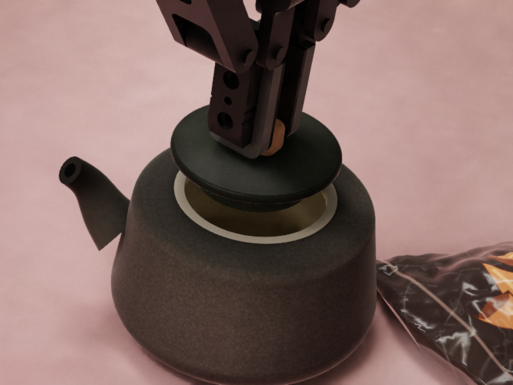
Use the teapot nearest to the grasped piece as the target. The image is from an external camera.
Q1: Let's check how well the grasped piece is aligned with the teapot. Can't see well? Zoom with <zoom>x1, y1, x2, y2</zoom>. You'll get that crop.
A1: <zoom>60, 30, 350, 320</zoom>
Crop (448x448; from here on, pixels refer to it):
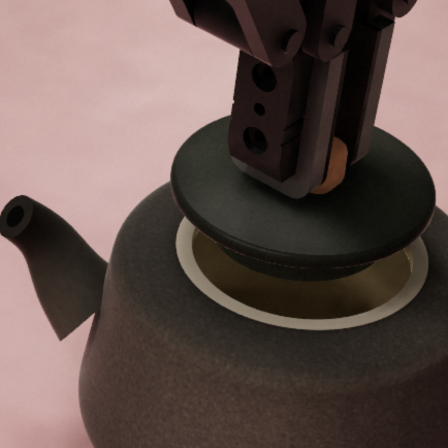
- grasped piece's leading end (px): (298, 226)
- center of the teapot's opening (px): (302, 249)
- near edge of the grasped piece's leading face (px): (291, 281)
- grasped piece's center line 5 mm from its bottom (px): (300, 208)
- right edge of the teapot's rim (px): (413, 263)
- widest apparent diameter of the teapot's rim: 221 px
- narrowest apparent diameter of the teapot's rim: 131 px
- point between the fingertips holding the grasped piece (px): (301, 134)
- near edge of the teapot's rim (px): (294, 317)
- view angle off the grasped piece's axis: 54 degrees
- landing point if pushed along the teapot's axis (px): (296, 239)
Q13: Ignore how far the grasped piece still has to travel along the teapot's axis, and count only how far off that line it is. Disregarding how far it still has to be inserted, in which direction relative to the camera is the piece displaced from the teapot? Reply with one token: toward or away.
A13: away
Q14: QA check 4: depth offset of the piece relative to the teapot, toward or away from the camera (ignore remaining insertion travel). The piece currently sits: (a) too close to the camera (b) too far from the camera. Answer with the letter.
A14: b
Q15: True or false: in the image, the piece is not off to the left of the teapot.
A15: False
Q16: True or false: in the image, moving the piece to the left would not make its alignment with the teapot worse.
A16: False
